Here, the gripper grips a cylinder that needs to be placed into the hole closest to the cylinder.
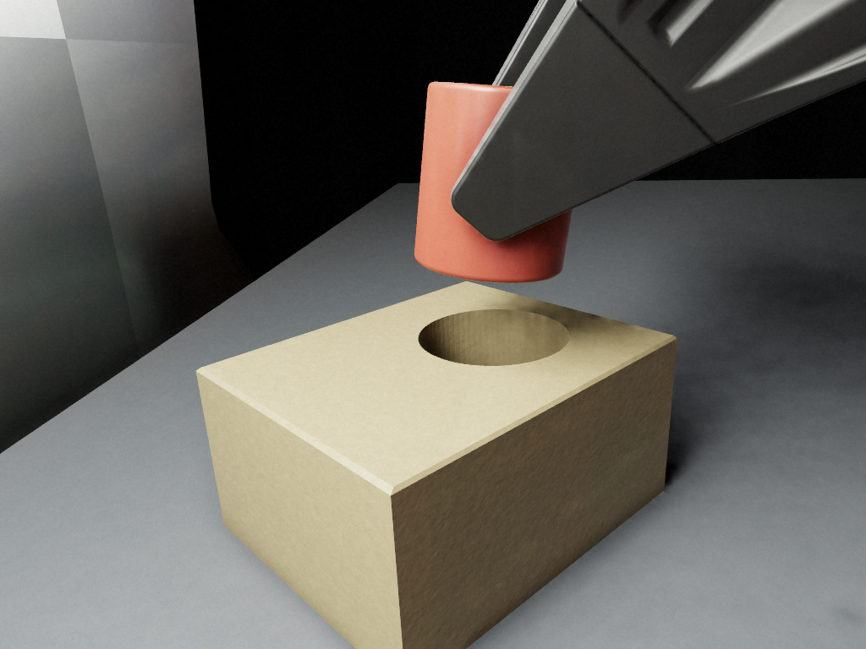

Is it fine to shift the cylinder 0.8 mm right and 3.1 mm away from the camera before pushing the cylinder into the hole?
Not yet. Tilt the cylinder's top 6.6 degrees left and 2.3 degrees towards the camera, pivoting on its bottom. Then make that move, and push it straight in.

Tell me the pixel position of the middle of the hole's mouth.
(493, 334)

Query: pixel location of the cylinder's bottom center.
(488, 264)

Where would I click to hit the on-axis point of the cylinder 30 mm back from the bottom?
(504, 100)

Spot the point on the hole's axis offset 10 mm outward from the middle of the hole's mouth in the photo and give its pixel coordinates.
(492, 288)

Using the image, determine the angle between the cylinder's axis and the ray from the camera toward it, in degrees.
76.7 degrees

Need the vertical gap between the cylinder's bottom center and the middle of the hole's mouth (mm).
15.8 mm

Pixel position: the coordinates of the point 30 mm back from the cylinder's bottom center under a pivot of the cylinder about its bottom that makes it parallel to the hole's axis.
(485, 100)

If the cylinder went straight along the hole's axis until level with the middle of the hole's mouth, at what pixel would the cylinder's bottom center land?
(489, 340)
